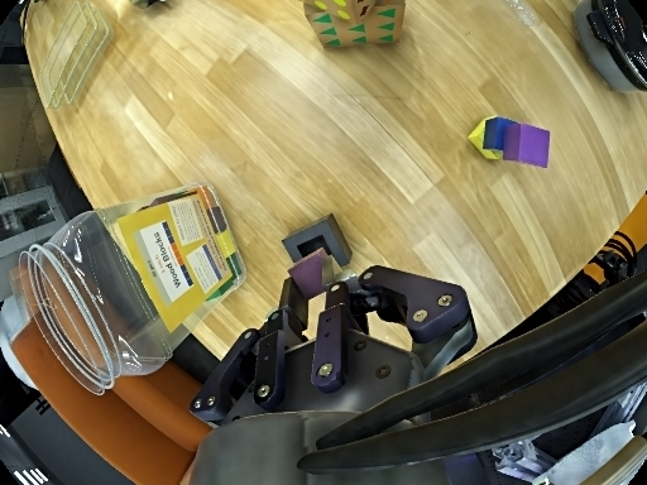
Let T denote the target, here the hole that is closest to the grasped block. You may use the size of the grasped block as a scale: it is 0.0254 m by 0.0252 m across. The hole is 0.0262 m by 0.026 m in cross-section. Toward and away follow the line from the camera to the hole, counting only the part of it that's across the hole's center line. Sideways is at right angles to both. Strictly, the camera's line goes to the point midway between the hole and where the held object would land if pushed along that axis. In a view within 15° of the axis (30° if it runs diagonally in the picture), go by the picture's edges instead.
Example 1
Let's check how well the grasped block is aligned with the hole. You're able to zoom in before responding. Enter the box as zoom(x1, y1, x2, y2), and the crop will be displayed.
zoom(240, 220, 370, 350)
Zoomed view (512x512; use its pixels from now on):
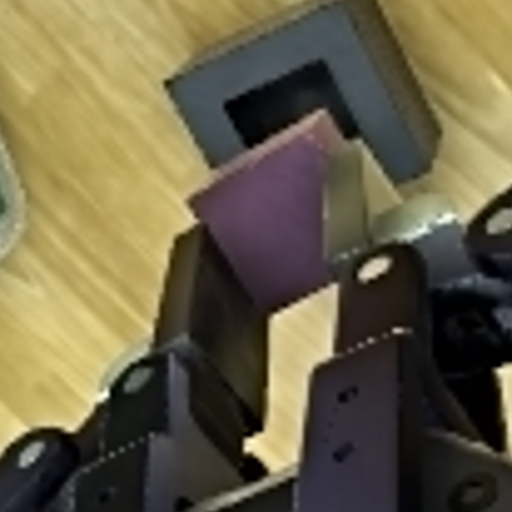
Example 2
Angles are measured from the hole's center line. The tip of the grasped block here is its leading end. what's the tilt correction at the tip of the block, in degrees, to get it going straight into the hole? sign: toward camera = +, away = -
+12°
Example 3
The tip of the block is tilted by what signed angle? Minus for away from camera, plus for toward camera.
-12°
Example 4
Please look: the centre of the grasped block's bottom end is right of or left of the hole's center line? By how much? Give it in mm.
7 mm right
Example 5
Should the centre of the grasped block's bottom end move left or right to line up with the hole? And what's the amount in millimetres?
7 mm left
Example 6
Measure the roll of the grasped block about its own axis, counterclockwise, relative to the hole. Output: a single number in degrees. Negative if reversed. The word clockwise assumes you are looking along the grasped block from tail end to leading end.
4
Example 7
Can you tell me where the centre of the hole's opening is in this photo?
(298, 131)
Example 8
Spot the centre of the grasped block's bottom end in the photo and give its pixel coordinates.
(302, 194)
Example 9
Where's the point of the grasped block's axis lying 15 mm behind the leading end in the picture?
(292, 213)
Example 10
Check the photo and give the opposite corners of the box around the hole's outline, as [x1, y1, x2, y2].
[221, 57, 376, 201]
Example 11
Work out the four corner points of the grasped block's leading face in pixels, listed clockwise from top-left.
(214, 170), (325, 106), (391, 218), (279, 278)
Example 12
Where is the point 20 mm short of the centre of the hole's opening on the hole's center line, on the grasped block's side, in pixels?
(276, 165)
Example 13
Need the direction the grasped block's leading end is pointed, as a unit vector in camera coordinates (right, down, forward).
[0.10, -0.14, 0.99]
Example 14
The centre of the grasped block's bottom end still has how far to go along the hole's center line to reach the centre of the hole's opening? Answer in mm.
Hard to tell at this size: roughly 16 to 40 mm. A closer look would help.
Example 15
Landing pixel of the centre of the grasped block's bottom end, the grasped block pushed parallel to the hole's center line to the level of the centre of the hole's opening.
(334, 135)
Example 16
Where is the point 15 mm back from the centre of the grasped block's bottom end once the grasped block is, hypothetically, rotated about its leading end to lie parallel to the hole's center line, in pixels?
(284, 227)
